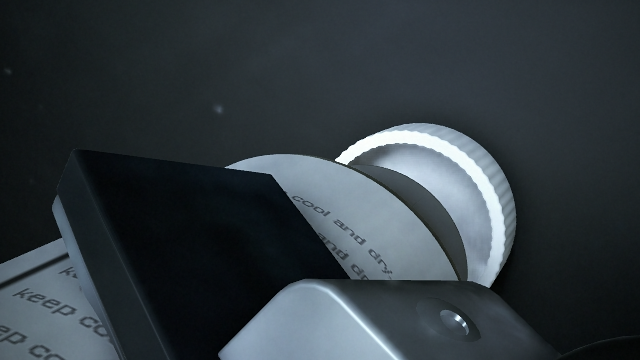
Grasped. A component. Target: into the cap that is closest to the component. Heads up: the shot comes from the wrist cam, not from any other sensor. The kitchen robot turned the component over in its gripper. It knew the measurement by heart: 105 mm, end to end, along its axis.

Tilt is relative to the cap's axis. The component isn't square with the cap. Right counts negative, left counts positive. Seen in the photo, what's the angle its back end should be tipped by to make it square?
-2°

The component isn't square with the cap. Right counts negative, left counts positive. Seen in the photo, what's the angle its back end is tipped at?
2°

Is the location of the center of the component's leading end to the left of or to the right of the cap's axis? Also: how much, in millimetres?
0 mm

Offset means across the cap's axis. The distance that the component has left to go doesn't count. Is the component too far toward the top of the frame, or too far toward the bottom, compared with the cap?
Too far toward the bottom

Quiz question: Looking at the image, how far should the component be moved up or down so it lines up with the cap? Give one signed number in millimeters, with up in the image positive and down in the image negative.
+1 mm

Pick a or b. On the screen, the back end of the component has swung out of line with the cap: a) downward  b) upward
a
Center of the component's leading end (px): [369, 261]
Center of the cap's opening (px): [404, 229]
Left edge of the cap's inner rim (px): [322, 220]
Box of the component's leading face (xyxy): [282, 164, 467, 353]
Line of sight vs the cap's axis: 22 degrees
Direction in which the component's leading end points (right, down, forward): [0.42, -0.24, 0.87]
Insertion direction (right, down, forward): [0.39, -0.18, 0.90]
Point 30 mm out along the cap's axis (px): [350, 273]

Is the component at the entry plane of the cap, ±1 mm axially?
No
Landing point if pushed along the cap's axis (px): [404, 232]
